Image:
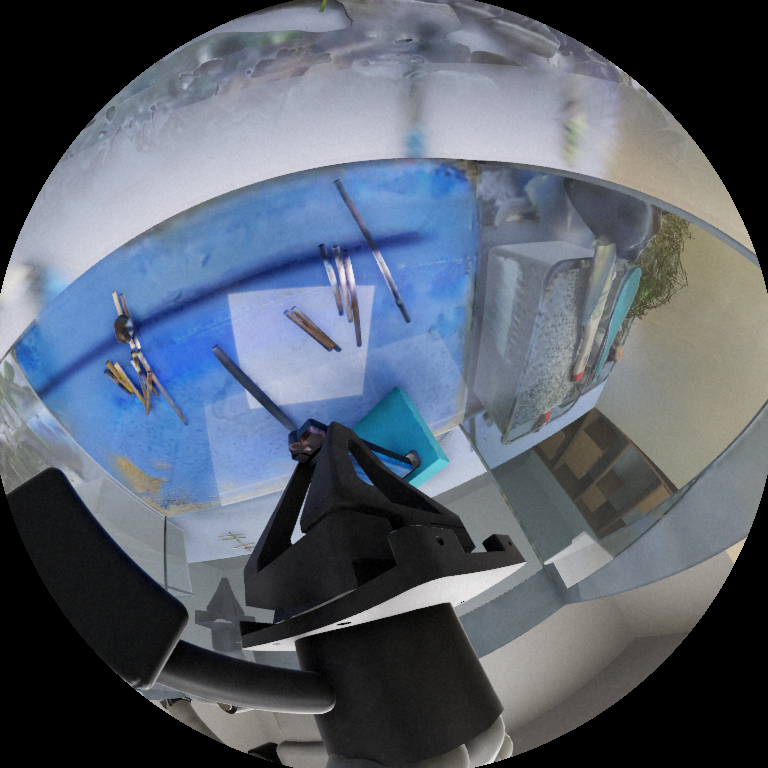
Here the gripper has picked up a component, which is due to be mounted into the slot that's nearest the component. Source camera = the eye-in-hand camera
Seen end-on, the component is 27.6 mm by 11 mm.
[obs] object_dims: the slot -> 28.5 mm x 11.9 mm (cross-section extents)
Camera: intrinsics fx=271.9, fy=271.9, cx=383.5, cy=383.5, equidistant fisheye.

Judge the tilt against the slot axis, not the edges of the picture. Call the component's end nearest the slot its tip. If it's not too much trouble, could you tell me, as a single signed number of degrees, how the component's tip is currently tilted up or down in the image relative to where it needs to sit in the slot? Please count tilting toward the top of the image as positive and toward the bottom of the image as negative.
-2°
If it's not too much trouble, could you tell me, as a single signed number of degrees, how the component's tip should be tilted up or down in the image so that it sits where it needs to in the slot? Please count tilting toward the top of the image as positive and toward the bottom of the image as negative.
+2°
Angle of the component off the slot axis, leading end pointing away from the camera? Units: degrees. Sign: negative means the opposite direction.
-3
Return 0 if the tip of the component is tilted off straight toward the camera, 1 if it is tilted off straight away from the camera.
0
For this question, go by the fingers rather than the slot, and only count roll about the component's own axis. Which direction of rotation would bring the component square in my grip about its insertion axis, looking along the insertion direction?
Counterclockwise
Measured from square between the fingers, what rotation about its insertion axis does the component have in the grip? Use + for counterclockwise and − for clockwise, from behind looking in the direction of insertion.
-3°
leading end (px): (399, 474)
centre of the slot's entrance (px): (400, 469)
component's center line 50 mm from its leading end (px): (345, 456)
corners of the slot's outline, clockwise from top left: (384, 474), (412, 451), (419, 464), (389, 487)
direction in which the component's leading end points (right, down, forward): [0.67, 0.43, 0.61]
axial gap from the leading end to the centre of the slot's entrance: 1 mm
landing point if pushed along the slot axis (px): (400, 474)
